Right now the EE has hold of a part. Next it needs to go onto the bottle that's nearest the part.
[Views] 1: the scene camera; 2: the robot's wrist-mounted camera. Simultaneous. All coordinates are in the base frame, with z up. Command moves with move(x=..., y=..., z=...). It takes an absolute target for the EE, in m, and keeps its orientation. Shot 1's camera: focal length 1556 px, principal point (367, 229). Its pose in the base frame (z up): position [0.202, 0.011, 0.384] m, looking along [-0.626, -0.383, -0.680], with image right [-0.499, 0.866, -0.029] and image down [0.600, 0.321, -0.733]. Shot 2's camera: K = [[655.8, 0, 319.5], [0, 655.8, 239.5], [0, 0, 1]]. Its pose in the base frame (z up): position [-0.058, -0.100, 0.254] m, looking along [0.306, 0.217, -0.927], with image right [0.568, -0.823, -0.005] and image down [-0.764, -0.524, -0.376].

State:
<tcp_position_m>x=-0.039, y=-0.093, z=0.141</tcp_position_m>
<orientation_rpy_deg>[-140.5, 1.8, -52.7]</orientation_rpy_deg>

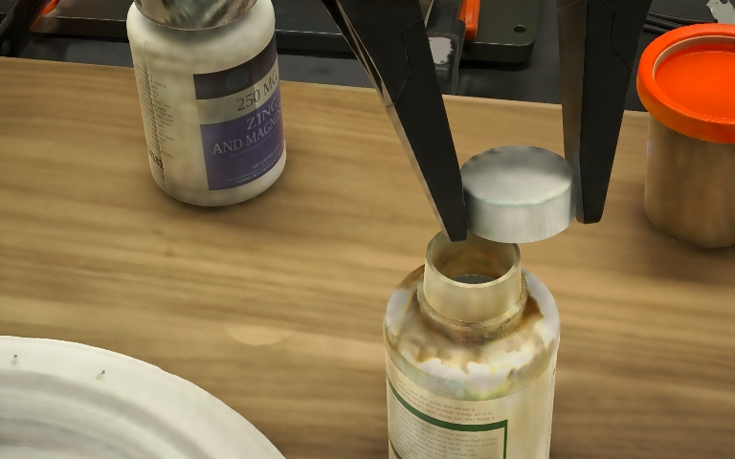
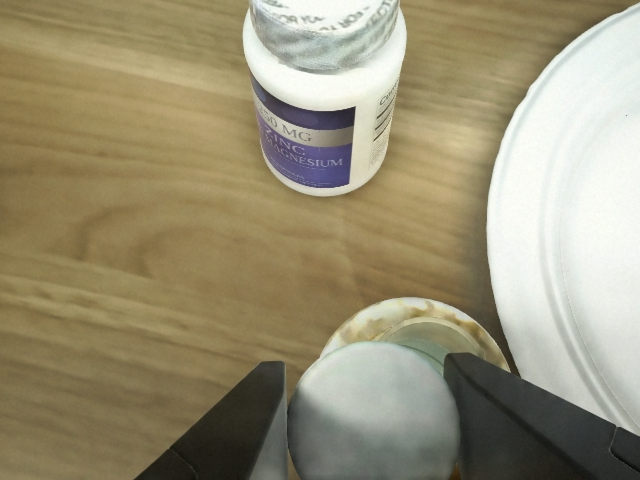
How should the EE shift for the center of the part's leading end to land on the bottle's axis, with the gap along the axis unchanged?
move(x=-0.025, y=-0.097, z=0.141)
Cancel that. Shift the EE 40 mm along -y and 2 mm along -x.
move(x=-0.041, y=-0.133, z=0.141)
